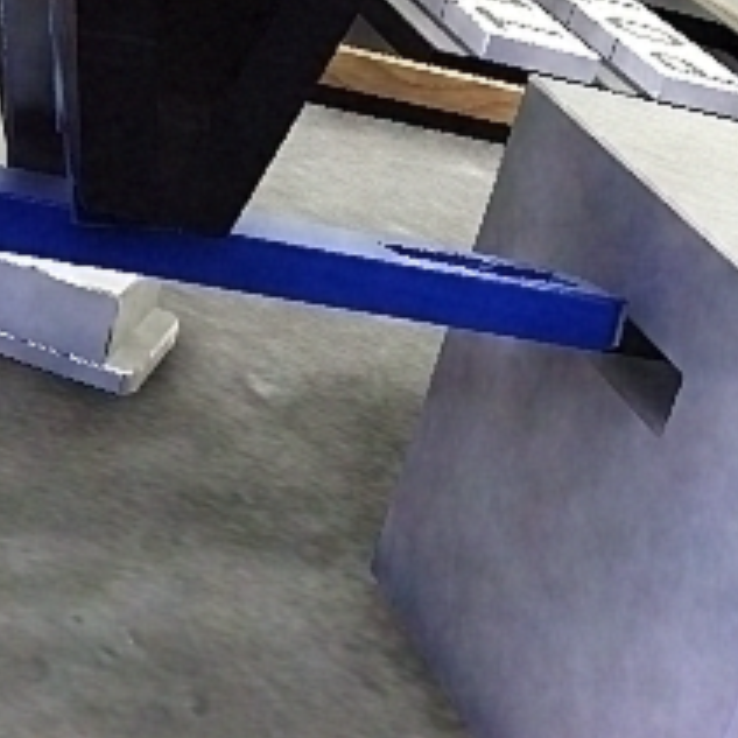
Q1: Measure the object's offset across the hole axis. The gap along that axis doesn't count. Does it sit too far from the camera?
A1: Yes.

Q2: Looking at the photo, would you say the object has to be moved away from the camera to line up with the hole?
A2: No

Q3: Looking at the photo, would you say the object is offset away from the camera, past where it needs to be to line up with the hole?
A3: Yes

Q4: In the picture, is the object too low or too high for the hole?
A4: It's too high in the picture.

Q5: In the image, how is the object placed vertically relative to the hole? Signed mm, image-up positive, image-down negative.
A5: +3.4 mm

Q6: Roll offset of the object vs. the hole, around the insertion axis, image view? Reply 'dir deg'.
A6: ccw 12
